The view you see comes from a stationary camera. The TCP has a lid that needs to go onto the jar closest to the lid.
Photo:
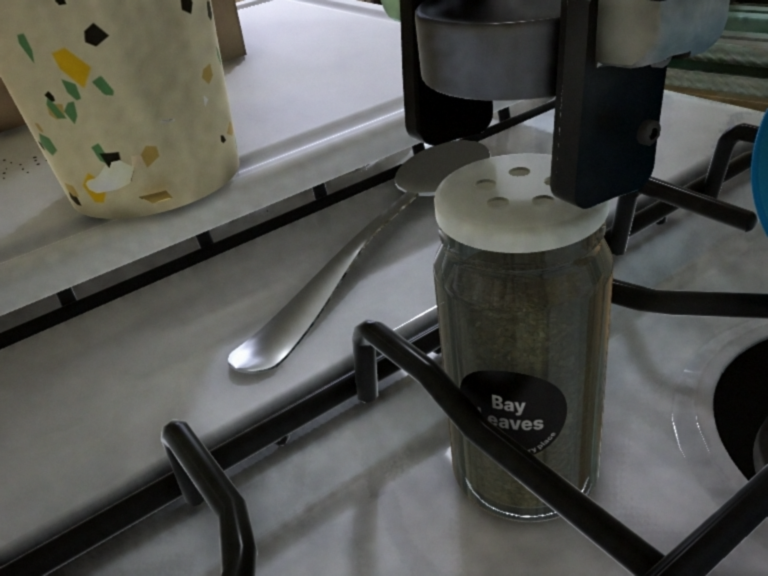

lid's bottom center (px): [526, 65]
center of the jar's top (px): [519, 187]
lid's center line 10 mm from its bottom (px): [524, 15]
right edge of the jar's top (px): [609, 183]
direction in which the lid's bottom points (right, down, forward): [0.14, 0.83, 0.54]
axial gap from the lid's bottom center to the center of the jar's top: 27.2 mm
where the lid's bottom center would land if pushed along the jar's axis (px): [527, 184]
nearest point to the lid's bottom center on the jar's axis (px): [517, 68]

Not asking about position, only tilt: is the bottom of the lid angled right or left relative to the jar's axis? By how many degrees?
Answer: right, 1 degree

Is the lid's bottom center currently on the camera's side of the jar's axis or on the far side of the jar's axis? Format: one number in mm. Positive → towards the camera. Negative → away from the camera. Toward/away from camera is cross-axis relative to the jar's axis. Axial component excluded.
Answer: -1.4

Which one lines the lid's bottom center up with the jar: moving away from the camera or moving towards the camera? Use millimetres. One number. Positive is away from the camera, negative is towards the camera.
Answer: -1.4

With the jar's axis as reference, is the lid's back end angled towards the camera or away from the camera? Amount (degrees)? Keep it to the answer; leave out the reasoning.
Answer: away, 1 degree
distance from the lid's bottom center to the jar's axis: 2.3 mm
